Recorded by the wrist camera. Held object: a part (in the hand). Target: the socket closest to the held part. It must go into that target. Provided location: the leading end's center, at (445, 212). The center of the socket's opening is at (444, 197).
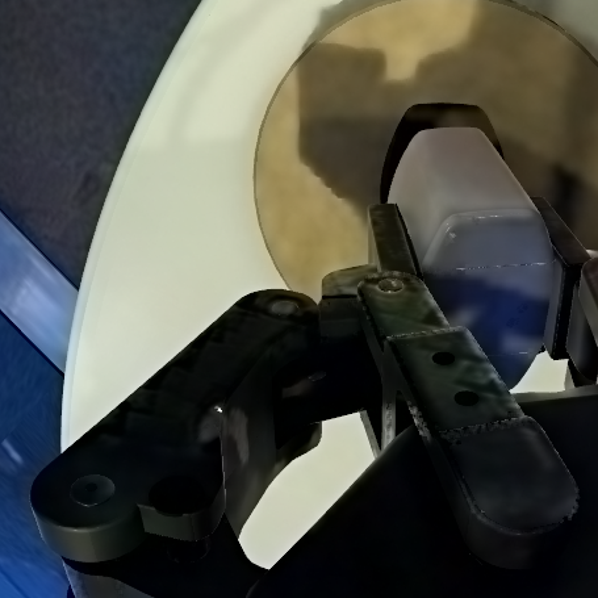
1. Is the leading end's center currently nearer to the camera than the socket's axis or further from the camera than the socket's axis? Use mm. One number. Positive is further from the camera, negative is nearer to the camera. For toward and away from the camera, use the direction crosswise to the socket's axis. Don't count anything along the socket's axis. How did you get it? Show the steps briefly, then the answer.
Leading end at (445, 212), socket at (444, 197)
Gap along the axis ≈ 9.9 mm
Pushed straight in, it lands at (448, 201)
Its miss has a component of 2.7 px further from the camera
Scale that way ≈ 3.73 px/mm
Offset = 2.7 / 3.73 = 0.7 mm
Answer: +0.7
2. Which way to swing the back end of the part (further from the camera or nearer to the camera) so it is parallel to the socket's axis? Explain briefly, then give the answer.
Leading end at (445, 212)
30 mm back along its center line: (471, 282)
If it were straight, that would be at (431, 257)
The difference has a component of 14.9 px further from the camera
At about 4.46 px/mm, that's 14.9 / 4.46 = 3.3 mm
Its back end leans asin(3.3 / 30) = 6° that way, so its leading end points nearer to the camera
Answer: Nearer
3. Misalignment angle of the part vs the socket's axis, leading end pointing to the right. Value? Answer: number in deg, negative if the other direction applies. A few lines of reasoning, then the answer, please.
Leading end at (445, 212)
30 mm back along its center line: (471, 282)
If it were straight, that would be at (431, 257)
The difference has a component of 46.8 px to the right
At about 4.77 px/mm, that's 46.8 / 4.77 = 9.8 mm
Its back end leans asin(9.8 / 30) = 19° that way, so its leading end points to the left
Answer: -19
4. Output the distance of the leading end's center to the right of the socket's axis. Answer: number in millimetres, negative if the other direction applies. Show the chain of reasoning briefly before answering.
Leading end at (445, 212), socket at (444, 197)
Gap along the axis ≈ 9.9 mm
Pushed straight in, it lands at (448, 201)
Its miss has a component of 5.7 px to the right
Scale that way ≈ 3.87 px/mm
Offset = 5.7 / 3.87 = 1.5 mm
Answer: +1.5
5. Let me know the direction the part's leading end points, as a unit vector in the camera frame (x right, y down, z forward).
[0.01, -0.41, 0.91]
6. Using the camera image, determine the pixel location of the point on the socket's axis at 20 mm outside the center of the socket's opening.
(435, 221)
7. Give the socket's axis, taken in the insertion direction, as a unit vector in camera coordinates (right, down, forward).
[0.31, -0.23, 0.92]
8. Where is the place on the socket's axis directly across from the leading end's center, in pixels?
(440, 208)
